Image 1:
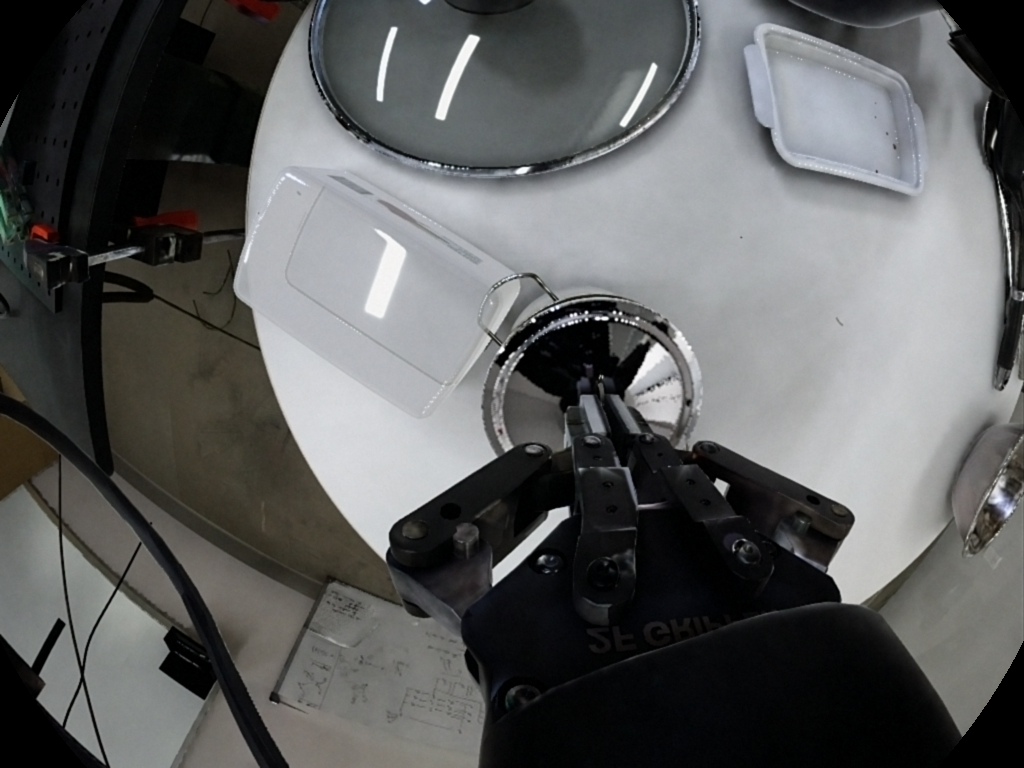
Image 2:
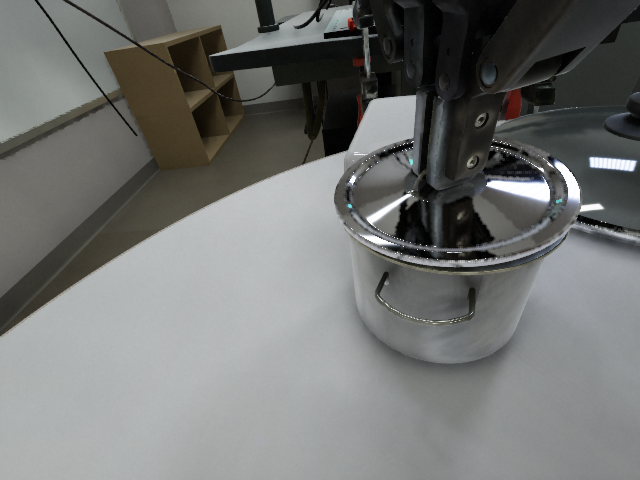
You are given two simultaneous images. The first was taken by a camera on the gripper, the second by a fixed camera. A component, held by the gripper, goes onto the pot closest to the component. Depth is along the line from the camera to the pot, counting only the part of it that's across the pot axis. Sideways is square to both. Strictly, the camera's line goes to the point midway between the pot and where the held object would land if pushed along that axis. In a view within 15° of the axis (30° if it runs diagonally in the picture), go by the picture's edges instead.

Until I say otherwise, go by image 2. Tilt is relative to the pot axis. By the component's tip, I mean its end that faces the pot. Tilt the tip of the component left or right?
Left
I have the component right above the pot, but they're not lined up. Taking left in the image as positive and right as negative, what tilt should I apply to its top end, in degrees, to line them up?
-2°
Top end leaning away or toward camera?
toward
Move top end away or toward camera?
away
